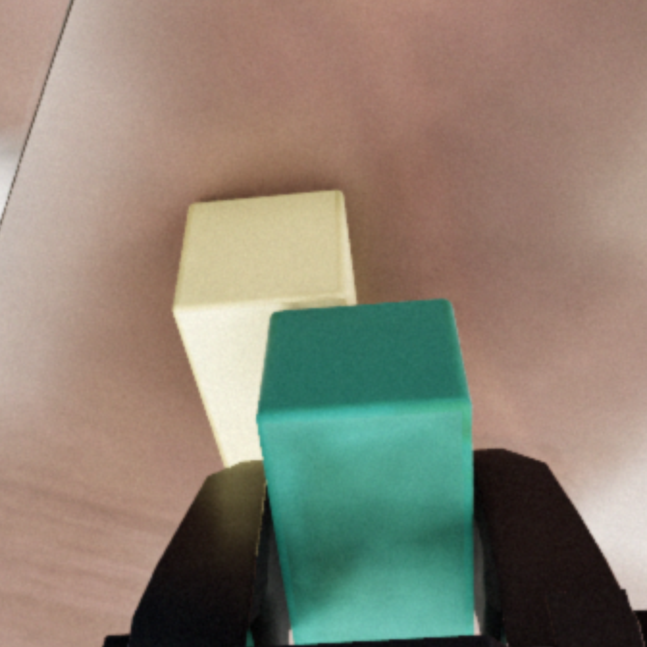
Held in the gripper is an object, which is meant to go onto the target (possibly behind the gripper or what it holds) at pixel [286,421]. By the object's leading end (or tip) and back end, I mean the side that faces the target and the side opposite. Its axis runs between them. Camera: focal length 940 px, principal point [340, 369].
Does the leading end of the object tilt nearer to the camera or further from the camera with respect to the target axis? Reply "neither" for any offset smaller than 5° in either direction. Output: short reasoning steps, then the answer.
If it were straight, the object would be seen about 52° from end-on
It's seen about 39° from end-on
Its back end leans 52 - 39 = 13° nearer to the camera, so its leading end points further from the camera
Answer: further
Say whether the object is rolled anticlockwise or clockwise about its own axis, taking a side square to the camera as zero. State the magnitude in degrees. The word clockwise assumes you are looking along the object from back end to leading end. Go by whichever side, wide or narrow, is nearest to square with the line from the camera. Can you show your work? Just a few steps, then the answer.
Across its leading end, its midline runs from [290, 457] to [455, 446]
Square to the camera, that would run from [290, 455] to [455, 448]
So it's rolled about 2° anticlockwise
Answer: anticlockwise, 2°
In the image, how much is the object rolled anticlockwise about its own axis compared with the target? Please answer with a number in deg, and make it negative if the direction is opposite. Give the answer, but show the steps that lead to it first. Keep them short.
Across its leading end, its midline runs from [290, 457] to [455, 446]
Matched to the target, that would run from [290, 458] to [455, 445]
So it's rolled about 1° clockwise
Answer: -1
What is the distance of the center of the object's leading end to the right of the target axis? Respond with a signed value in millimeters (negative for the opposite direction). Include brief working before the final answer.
Leading end at [372, 452], target at [286, 421]
Gap along the axis ≈ 9.0 mm
Pushed straight on, it lands at [371, 412]
Its miss has a component of 84.9 px to the right
Scale that way ≈ 5.47 px/mm
Offset = 84.9 / 5.47 = 15.5 mm
Answer: +15.5
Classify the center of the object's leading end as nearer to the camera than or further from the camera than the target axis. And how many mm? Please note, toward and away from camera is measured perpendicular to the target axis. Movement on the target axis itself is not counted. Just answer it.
nearer, 2.7 mm
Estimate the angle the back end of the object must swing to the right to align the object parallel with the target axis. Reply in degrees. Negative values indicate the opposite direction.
+1
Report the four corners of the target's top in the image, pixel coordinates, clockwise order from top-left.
[168, 308], [347, 293], [377, 510], [239, 519]
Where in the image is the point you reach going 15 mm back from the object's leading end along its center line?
[375, 509]
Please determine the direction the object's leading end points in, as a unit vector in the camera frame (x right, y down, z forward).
[0.00, -0.55, 0.83]
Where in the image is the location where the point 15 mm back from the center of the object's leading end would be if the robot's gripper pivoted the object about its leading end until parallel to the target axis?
[375, 524]
